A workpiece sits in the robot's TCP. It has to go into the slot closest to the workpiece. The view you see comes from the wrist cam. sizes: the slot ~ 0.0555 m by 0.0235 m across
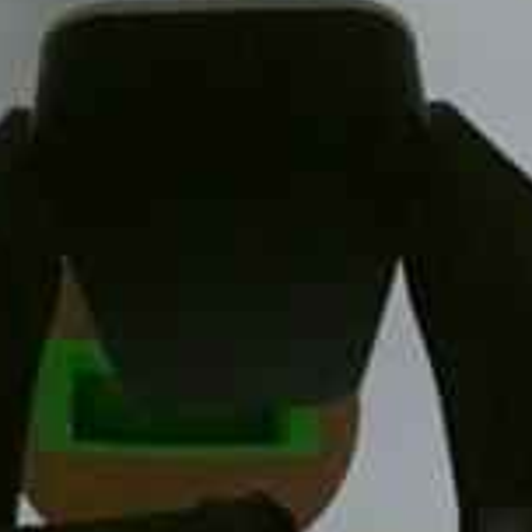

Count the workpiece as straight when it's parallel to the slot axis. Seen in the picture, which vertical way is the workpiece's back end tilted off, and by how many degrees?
Up, 5°
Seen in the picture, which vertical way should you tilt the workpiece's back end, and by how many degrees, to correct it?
Down, 5°
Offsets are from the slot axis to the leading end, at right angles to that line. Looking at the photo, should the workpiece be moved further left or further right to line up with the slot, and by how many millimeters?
Further left, 11.6 mm
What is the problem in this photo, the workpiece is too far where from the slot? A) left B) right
B
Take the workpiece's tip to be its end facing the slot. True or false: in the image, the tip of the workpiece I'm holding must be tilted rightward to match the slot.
False
